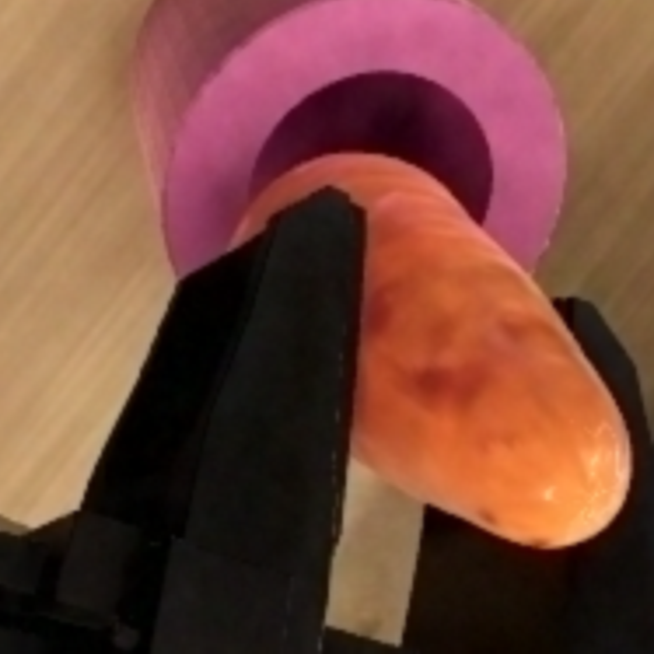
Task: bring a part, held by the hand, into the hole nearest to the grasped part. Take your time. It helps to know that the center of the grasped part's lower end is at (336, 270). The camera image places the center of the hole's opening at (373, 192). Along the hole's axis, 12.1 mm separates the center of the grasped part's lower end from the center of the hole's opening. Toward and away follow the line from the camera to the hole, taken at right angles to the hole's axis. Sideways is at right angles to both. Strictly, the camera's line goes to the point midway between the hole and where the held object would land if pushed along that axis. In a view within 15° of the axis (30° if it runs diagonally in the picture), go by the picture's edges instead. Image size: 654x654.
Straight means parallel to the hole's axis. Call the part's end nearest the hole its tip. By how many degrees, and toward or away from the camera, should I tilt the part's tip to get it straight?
5 degrees, toward the camera.
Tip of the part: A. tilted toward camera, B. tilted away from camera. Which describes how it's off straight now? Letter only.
B
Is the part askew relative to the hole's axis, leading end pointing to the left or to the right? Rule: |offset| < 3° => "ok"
Left
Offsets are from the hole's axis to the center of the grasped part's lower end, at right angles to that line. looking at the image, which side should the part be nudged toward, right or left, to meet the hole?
right
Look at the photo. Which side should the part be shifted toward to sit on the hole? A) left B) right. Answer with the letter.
B
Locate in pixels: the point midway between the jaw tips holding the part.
(414, 279)
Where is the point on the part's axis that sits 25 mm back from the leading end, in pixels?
(418, 342)
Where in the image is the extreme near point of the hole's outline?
(314, 91)
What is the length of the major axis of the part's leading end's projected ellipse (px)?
248
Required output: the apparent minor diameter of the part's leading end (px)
215
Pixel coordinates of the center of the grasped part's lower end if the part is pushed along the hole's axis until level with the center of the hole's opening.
(314, 228)
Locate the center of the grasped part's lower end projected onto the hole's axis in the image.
(399, 231)
